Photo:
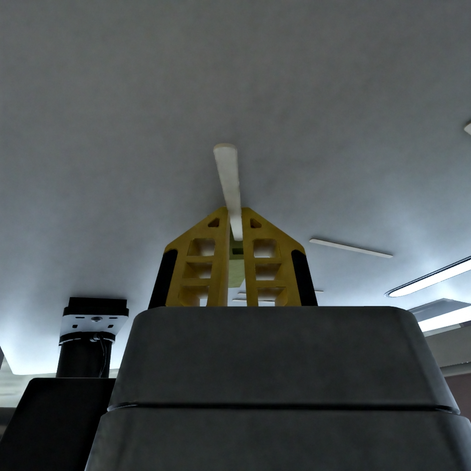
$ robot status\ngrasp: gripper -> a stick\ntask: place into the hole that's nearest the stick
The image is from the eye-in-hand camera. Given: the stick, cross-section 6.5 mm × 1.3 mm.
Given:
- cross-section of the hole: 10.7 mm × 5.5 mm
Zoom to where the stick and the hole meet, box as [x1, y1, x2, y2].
[200, 200, 300, 300]
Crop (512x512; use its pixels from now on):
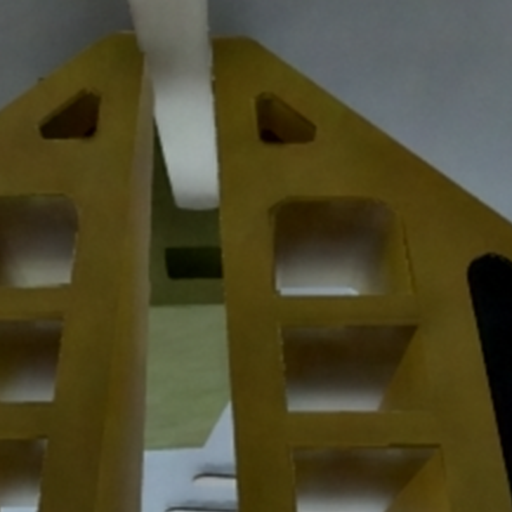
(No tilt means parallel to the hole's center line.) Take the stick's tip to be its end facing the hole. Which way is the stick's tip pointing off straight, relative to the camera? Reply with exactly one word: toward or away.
away
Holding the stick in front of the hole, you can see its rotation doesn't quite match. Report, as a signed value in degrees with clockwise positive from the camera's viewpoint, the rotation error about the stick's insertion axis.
+7 degrees
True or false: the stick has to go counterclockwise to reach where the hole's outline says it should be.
True.
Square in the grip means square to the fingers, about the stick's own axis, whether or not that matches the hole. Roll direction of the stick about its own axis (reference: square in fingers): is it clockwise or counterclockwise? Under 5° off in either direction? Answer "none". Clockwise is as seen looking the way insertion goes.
none
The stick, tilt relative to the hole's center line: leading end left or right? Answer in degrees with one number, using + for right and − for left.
+5
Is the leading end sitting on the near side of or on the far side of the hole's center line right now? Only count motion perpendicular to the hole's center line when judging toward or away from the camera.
Far side
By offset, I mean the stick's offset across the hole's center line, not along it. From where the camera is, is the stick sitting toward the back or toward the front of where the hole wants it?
back
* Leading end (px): x=198, y=205
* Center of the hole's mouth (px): x=200, y=262
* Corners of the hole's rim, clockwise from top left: x=163, y=247, x=232, y=246, x=238, y=278, x=168, y=279
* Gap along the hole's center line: 0.0029 m
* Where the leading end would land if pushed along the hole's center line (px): x=194, y=215
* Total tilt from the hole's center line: 26°
